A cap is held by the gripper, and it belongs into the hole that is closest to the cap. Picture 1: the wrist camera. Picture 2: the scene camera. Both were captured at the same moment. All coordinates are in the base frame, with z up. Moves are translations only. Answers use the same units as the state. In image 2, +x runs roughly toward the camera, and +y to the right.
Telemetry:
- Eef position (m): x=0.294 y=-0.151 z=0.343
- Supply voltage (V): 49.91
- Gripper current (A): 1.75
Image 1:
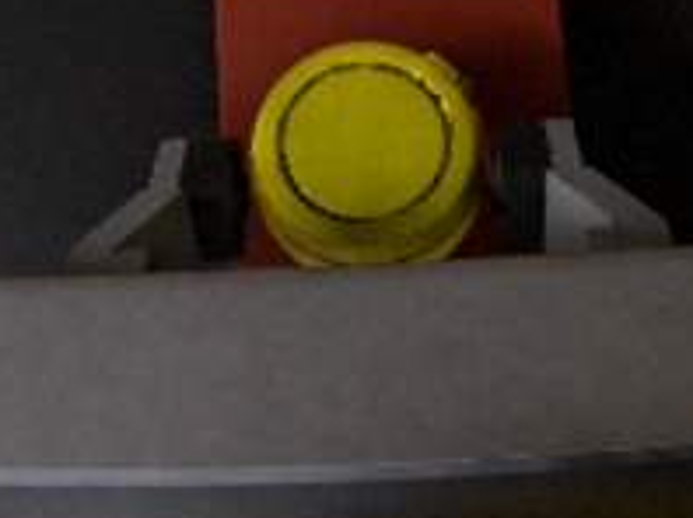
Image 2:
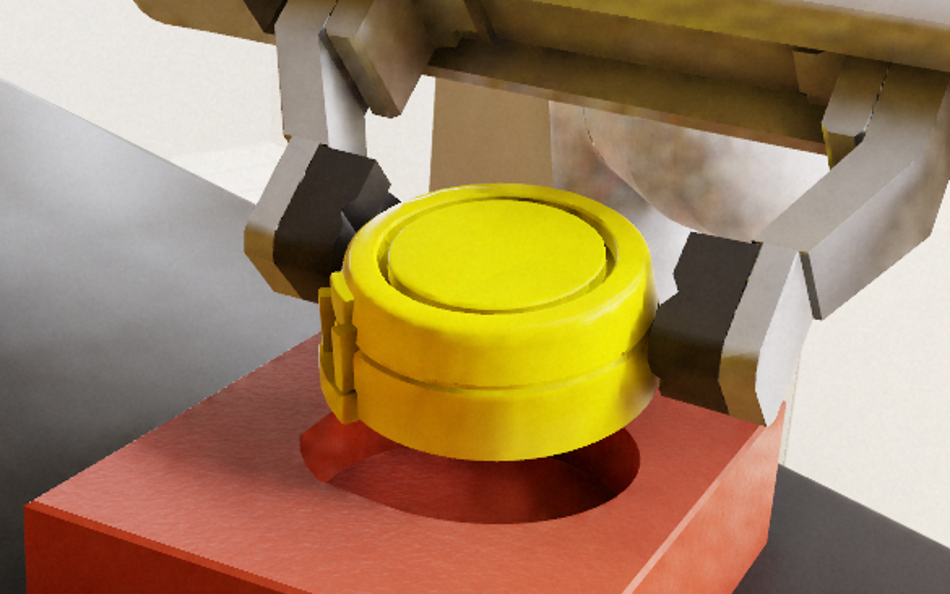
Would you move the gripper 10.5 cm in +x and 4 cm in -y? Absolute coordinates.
x=0.399 y=-0.191 z=0.343
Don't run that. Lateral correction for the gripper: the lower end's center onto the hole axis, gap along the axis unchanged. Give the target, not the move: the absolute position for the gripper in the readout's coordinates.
x=0.293 y=-0.153 z=0.343
